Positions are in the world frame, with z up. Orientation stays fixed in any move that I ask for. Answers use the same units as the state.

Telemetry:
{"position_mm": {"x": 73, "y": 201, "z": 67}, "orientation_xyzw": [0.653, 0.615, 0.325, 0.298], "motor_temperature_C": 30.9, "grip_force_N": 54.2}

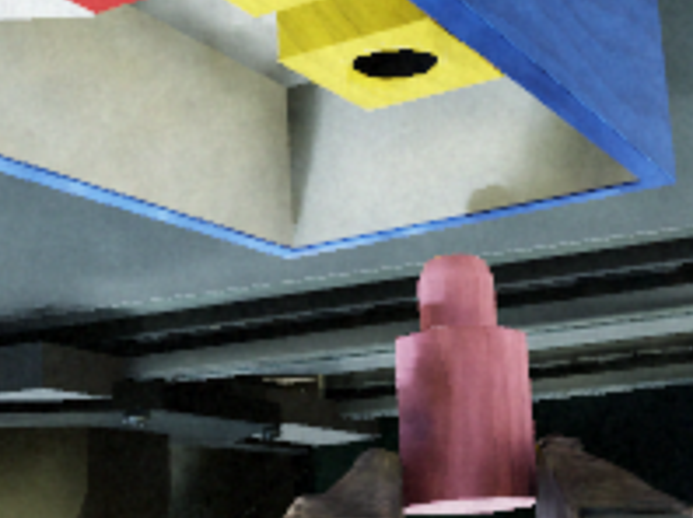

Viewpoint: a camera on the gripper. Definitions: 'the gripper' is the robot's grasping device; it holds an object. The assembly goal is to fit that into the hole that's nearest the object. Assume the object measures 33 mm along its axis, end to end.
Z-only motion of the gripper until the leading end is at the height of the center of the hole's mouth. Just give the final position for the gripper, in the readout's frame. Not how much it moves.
{"x": 73, "y": 201, "z": 43}
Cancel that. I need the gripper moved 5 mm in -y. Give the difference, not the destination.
{"x": 0, "y": -5, "z": 0}
